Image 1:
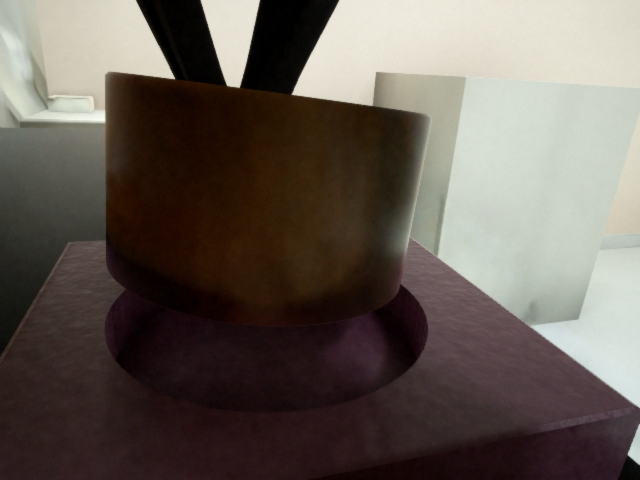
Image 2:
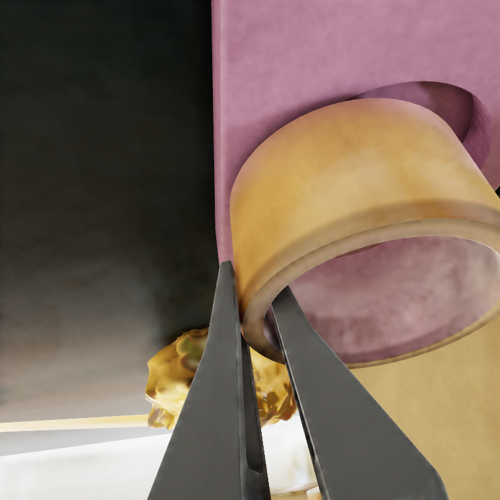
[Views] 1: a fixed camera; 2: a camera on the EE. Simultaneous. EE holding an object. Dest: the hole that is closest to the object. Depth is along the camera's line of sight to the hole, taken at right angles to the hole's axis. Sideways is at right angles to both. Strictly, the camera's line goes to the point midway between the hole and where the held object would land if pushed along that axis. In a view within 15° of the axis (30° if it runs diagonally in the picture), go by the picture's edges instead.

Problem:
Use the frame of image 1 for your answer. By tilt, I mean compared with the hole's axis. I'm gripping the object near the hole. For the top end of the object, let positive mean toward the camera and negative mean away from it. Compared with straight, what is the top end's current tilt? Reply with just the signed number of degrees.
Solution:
-3
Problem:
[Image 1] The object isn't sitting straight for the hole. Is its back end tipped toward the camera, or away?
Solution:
Away
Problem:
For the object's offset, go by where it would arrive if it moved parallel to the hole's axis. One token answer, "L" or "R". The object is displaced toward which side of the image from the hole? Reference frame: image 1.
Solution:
L
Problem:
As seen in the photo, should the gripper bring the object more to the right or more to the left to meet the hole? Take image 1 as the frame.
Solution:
It should bring it more to the right.
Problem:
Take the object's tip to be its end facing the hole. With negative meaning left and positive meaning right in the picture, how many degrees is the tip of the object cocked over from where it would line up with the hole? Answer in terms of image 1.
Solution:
-4°
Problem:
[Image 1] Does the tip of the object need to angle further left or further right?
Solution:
Further right
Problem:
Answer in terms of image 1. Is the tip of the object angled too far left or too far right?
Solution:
Too far left
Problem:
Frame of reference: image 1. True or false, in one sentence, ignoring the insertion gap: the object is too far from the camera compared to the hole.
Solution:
True, it is too far from the camera.
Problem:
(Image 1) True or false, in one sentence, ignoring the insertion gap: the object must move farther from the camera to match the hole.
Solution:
False, it must not move farther from the camera.
